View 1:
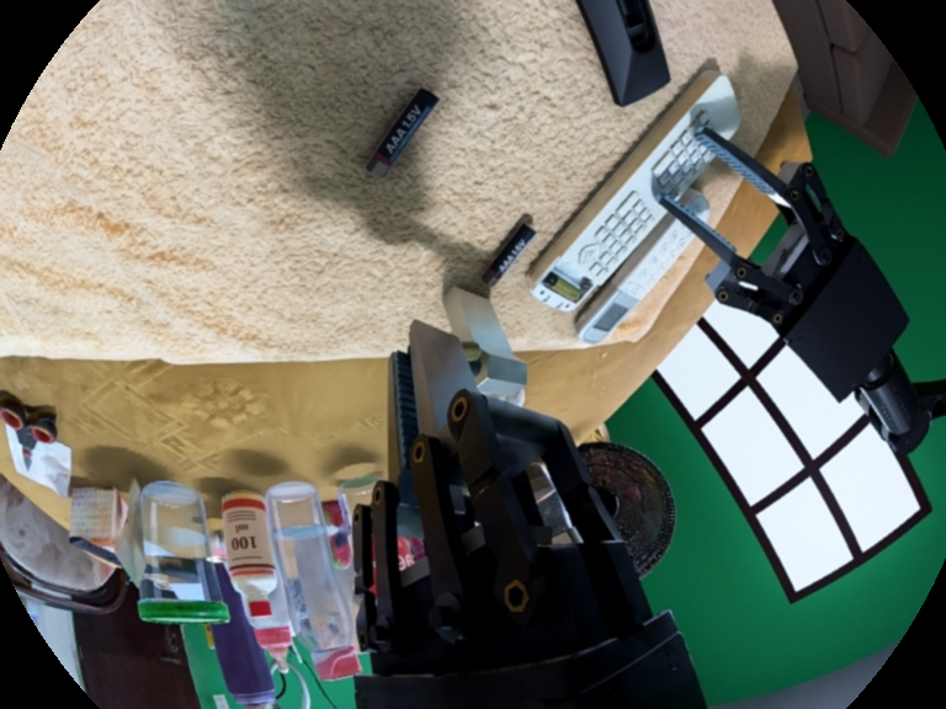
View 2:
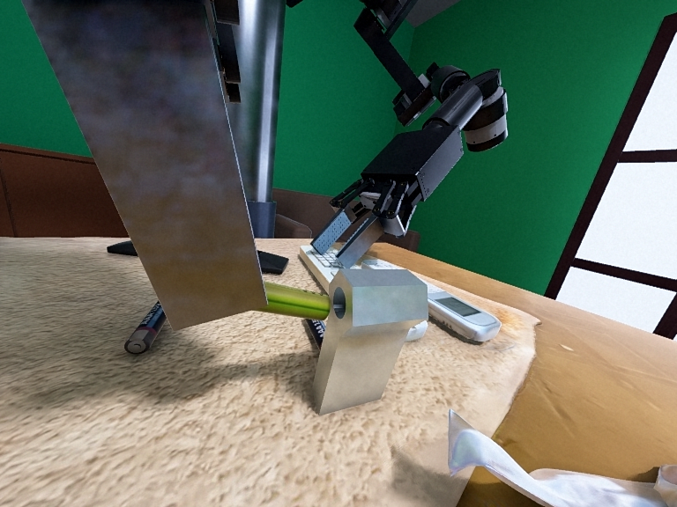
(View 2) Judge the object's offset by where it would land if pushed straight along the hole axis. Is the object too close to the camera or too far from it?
Too far

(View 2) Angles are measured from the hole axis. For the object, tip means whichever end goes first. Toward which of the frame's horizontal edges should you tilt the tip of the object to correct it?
Toward the top edge

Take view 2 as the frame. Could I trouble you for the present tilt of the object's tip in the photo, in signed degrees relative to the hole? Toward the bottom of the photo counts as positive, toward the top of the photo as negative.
+12°

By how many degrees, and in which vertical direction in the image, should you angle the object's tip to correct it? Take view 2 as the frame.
12° up

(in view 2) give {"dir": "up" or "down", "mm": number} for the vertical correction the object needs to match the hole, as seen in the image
{"dir": "up", "mm": 1.6}

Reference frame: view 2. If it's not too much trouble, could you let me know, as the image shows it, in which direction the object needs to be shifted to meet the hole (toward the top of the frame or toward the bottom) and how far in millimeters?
Toward the top of the frame, 1.6 mm

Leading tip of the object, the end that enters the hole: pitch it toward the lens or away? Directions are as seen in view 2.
Toward the lens

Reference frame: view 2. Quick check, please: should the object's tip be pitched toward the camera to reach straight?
Yes

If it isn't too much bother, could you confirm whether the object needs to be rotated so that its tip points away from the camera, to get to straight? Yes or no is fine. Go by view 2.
No
